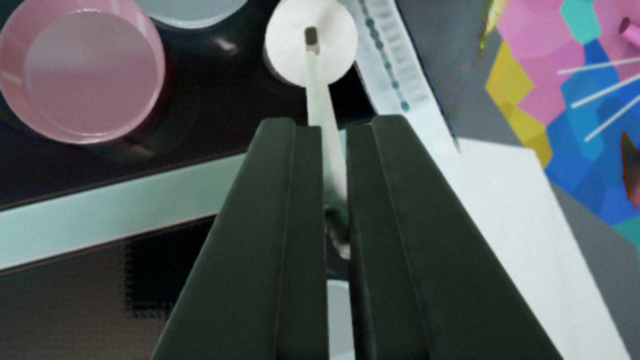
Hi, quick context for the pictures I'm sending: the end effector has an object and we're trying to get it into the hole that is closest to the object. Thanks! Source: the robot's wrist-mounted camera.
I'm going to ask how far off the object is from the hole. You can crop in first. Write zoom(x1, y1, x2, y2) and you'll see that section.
zoom(270, 0, 370, 100)
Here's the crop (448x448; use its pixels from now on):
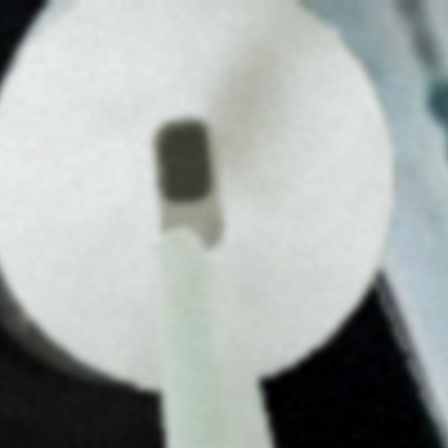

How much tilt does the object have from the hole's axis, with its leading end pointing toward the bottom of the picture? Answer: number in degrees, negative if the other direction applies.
-1

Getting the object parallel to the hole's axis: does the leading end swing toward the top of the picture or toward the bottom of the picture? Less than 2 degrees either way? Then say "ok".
ok

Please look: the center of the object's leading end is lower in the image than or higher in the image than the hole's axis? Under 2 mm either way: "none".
Lower

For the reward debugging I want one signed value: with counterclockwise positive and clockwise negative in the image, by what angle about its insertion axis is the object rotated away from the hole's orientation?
24°

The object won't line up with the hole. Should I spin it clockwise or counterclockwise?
Spin it 24° clockwise.
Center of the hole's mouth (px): (188, 186)
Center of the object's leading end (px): (200, 287)
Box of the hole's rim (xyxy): [153, 117, 223, 254]
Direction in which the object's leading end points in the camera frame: [-0.03, -0.35, 0.93]

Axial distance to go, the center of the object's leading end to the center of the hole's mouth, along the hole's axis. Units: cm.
Hard to tell from nearly end-on: roughly 1.30 to 3.40 cm. A side view would settle it.
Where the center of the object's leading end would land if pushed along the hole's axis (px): (191, 234)
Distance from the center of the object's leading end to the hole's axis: 0.34 cm
